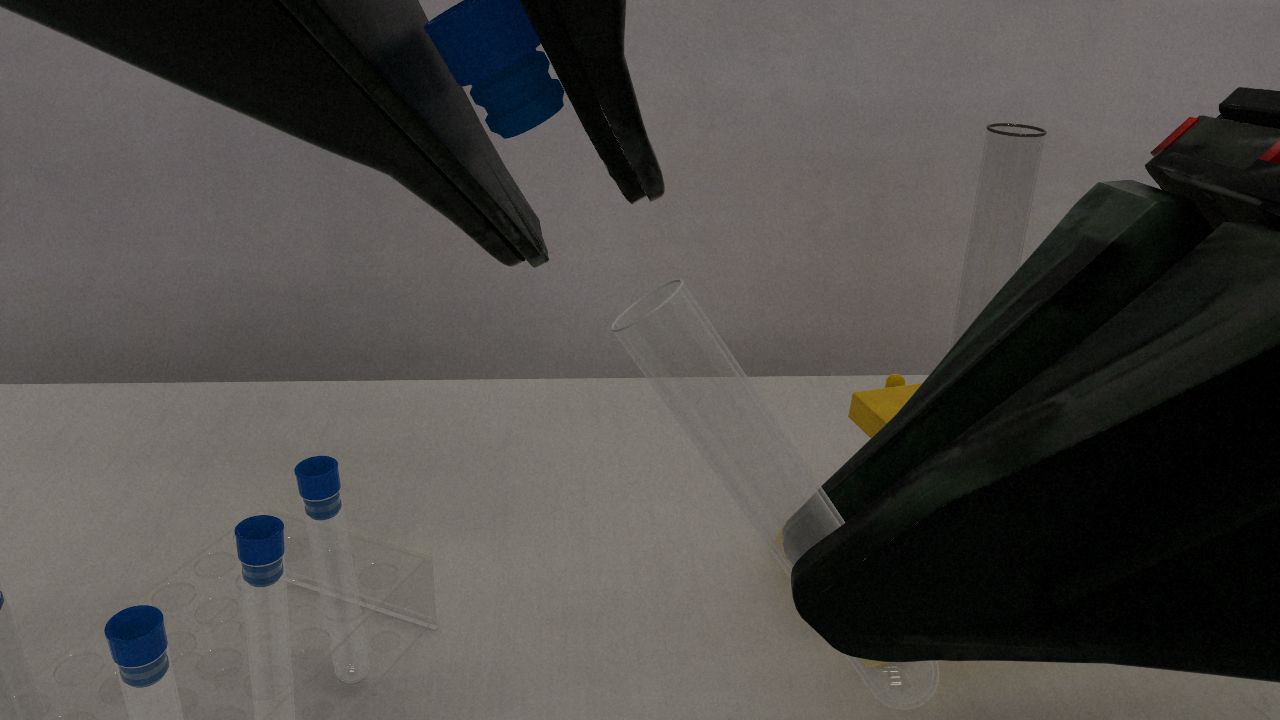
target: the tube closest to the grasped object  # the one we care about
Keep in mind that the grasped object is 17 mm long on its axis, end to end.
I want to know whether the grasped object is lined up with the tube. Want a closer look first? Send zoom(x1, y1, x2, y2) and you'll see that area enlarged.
zoom(330, 0, 780, 450)
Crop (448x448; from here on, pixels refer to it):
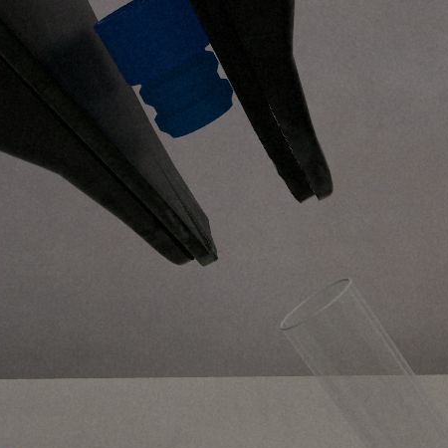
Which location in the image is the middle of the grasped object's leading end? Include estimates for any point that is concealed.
[202, 120]
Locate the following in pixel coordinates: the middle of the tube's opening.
[314, 302]
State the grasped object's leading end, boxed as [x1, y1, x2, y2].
[166, 99, 238, 141]
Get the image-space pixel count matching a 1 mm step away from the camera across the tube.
1.4
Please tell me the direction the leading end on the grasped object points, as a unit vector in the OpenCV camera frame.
[0.44, 0.79, 0.42]
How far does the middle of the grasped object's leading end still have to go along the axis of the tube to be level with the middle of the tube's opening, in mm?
29.0 mm
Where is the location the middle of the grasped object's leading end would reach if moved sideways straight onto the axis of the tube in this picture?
[192, 126]
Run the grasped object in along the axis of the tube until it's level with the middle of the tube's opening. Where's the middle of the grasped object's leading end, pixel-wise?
[324, 296]
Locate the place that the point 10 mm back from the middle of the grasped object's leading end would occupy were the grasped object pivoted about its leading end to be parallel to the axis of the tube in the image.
[157, 54]
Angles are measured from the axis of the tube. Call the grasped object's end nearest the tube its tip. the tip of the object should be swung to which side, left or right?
right
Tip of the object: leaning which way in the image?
Left
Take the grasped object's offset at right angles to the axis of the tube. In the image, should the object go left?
Yes
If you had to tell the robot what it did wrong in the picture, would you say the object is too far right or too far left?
I'd say it's too far right.
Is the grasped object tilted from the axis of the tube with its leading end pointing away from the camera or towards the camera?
away
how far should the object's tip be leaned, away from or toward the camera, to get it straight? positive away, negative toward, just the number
-11°
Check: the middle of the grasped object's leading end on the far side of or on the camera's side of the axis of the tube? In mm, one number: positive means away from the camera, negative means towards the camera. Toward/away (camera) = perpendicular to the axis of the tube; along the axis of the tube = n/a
-0.3
